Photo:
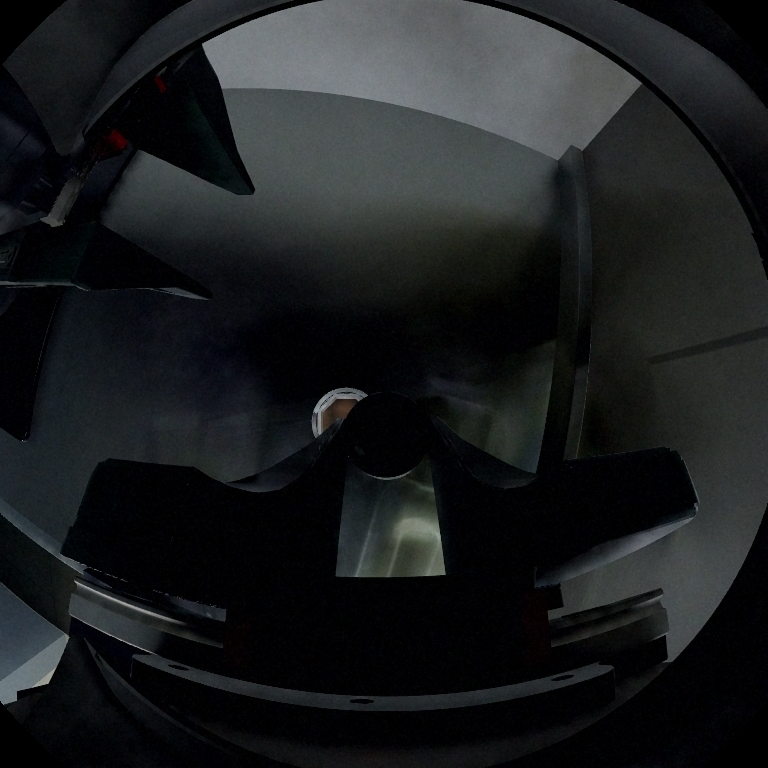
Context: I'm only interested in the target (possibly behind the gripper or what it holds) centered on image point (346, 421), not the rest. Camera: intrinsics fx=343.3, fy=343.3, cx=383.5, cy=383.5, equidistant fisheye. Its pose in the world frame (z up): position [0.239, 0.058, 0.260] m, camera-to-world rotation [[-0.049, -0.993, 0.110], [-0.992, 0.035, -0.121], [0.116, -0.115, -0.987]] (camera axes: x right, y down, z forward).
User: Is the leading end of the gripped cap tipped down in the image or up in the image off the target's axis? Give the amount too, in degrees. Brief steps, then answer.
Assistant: Leading end at (387, 439)
10 mm back along its center line: (386, 436)
If it were straight, that would be at (390, 441)
The difference has a component of 4.4 px up in the image
At about 2.3 px/mm, that's 4.4 / 2.3 = 1.9 mm
Its tail end leans asin(1.9 / 10) = 11° that way, so its leading end points down in the image
Answer: down, 11 degrees
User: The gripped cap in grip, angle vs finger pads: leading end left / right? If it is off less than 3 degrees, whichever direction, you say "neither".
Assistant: neither
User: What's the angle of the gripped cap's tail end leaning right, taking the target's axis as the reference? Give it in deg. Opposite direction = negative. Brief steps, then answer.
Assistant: Leading end at (387, 439)
10 mm back along its center line: (386, 436)
If it were straight, that would be at (390, 441)
The difference has a component of 3.5 px left
At about 2.29 px/mm, that's 3.5 / 2.29 = 1.5 mm
Its tail end leans asin(1.5 / 10) = 9° that way, so its leading end points right
Answer: -9
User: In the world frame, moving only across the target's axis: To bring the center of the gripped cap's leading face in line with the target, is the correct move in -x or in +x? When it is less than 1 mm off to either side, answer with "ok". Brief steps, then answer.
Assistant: Move right ≈ -18.6 mm, along [-0.05, -1.00, 0.00]
Move down in the image ≈ -8.4 mm, along [-1.00, 0.05, 0.00]
x: -18.6 × -0.05 + -8.4 × -1.0 = 9.3 mm
Answer: +x
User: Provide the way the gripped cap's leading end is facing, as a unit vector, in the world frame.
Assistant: [-0.20, -0.14, -0.97]
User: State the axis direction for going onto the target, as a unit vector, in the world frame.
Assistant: [0.00, 0.00, -1.00]
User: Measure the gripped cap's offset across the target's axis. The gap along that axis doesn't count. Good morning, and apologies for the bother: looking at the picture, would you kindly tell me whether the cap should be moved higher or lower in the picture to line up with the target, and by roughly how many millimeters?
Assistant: Higher, by 8.4 mm
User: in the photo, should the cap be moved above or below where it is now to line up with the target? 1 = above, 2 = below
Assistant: 1
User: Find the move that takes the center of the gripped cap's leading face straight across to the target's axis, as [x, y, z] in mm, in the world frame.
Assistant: [9.3, 18.2, 0.0]
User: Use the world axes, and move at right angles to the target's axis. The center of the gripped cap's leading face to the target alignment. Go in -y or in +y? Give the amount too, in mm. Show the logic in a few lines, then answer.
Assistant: Move right ≈ -18.6 mm, along [-0.05, -1.00, 0.00]
Move down in the image ≈ -8.4 mm, along [-1.00, 0.05, 0.00]
y: -18.6 × -1.0 + -8.4 × 0.05 = 18.2 mm
Answer: +y, 18.2 mm
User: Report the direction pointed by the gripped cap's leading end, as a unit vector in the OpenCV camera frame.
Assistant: [0.04, 0.31, 0.95]
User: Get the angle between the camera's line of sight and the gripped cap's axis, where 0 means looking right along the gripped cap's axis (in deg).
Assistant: 9 degrees
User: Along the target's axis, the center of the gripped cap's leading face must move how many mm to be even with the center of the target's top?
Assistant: Unclear when looking along the axis: roughly 3 to 22 mm. A look from the side would settle it.
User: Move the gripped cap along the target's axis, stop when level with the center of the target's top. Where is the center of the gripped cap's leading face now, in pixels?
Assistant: (382, 438)
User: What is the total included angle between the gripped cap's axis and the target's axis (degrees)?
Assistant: 14 degrees
